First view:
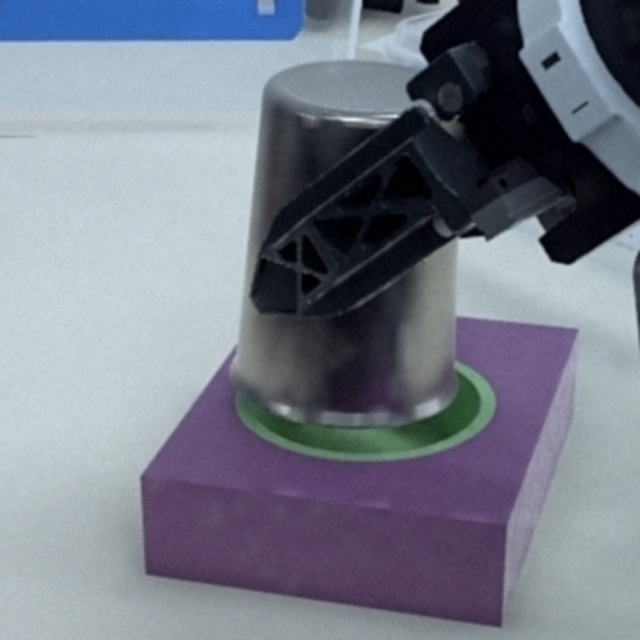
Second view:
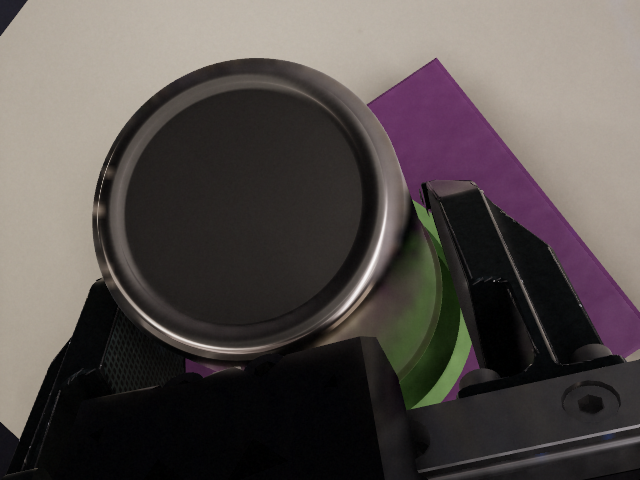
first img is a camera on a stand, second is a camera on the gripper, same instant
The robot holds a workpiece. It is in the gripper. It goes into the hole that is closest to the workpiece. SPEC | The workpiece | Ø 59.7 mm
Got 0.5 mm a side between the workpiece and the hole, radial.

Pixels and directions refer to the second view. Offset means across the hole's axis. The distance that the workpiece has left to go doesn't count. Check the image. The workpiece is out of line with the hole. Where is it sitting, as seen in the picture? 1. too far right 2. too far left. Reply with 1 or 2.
2
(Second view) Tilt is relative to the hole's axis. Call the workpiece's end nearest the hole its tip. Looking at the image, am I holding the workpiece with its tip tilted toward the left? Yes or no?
Yes
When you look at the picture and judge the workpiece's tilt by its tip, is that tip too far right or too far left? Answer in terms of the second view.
The tip is too far left.
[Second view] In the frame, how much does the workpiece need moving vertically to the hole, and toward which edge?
4 mm, toward the bottom edge
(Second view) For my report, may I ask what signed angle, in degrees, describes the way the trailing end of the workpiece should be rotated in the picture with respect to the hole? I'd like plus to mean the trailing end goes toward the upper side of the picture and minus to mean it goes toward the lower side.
+2°
